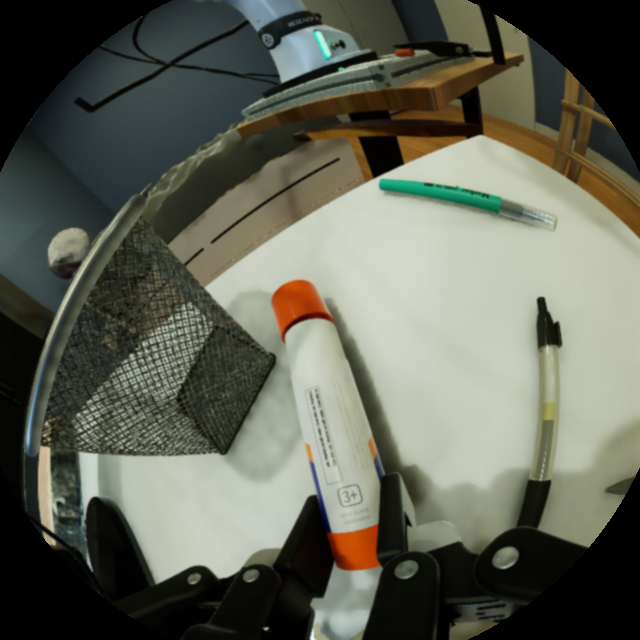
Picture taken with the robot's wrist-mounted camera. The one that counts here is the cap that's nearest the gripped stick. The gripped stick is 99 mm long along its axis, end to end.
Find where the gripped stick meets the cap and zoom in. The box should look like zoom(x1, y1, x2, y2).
zoom(220, 290, 490, 560)
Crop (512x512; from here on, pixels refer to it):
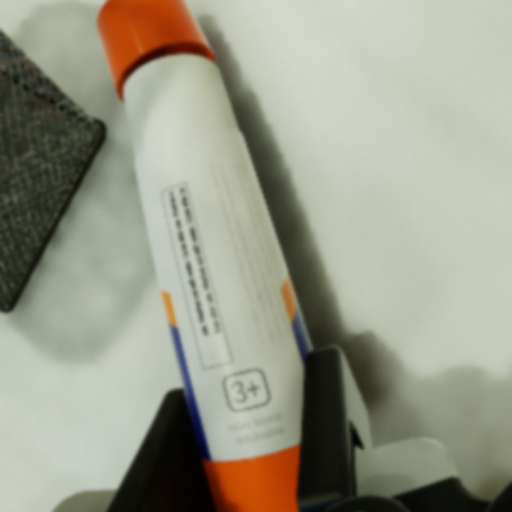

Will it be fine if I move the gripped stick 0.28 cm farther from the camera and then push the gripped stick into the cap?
No. Swing the gripped stick's back end 7° right, pivoting on its leading end. Then make that move, and slide it straight in.
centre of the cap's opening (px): [167, 78]
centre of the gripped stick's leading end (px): [172, 86]
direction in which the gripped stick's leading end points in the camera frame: [-0.23, -0.76, 0.61]
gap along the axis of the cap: 0.48 cm
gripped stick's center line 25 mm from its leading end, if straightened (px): [209, 171]
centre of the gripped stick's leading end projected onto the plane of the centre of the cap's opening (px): [166, 72]
